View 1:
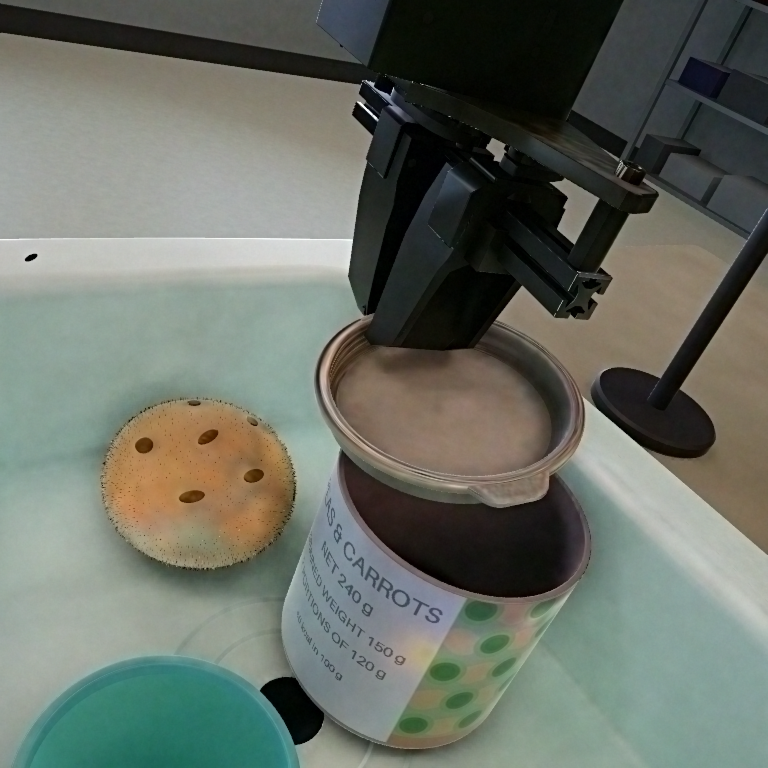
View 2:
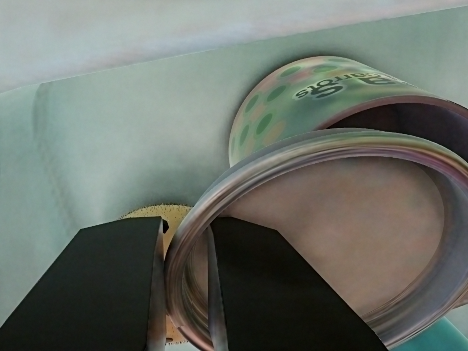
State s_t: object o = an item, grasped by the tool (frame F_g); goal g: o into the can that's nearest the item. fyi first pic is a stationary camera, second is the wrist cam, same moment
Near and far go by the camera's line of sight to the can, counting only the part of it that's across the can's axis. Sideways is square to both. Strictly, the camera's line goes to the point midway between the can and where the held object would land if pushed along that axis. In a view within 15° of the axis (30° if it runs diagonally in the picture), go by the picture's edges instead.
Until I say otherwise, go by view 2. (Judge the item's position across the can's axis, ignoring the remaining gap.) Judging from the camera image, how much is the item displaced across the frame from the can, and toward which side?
14.8 mm toward the left
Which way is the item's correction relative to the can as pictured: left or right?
Right
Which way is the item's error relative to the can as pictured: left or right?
Left
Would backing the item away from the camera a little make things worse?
No
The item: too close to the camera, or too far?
Too close
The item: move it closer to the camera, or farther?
Farther
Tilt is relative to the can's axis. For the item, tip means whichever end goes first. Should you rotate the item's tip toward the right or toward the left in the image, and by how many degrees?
Toward the left, 6°
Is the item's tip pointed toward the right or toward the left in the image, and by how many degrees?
Toward the right, 6°
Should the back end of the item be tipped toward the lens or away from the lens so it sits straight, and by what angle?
Toward the lens, 10°
